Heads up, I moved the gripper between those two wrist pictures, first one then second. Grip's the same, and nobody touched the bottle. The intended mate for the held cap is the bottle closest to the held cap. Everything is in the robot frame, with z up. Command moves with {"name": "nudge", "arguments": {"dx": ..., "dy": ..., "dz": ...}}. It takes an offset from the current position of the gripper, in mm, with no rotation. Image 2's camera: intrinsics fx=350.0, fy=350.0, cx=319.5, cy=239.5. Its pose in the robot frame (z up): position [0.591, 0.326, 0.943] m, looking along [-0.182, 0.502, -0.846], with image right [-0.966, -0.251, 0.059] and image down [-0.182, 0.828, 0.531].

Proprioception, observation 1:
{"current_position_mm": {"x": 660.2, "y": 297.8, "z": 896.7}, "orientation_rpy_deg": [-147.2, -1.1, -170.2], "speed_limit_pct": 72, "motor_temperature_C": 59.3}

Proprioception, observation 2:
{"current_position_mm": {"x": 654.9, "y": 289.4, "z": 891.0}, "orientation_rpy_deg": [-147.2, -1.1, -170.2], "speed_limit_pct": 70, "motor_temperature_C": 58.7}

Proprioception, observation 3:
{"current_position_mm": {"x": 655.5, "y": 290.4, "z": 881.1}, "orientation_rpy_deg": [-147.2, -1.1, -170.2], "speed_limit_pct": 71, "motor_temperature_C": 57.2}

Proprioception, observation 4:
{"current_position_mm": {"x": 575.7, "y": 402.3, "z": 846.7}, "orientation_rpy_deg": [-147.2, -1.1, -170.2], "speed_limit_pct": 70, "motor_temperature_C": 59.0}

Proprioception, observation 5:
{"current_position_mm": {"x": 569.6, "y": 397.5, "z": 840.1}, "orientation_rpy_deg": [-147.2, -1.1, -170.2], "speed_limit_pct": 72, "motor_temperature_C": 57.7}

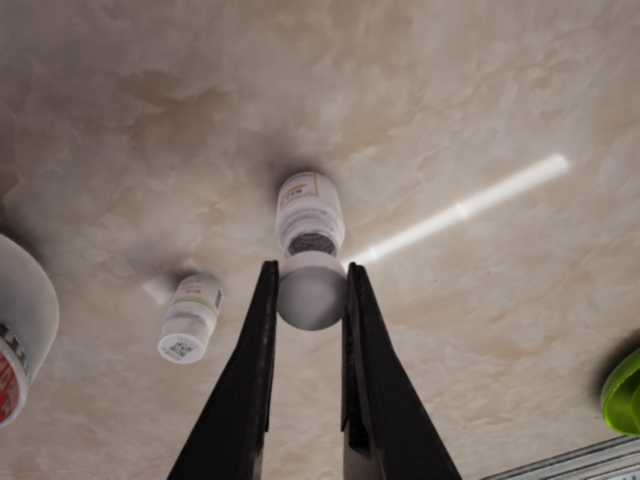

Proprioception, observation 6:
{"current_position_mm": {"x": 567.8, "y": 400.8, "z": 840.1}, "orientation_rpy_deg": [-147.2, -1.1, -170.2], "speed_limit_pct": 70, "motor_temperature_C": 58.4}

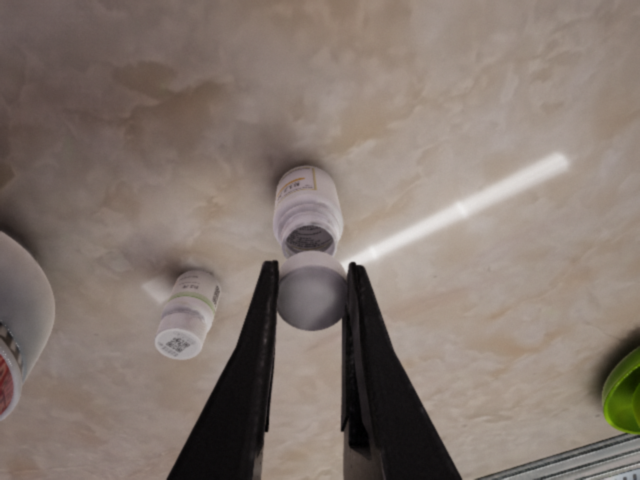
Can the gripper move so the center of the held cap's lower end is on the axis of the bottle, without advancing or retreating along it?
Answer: {"name": "nudge", "arguments": {"dx": 1.4, "dy": -5.1, "dz": 0.0}}
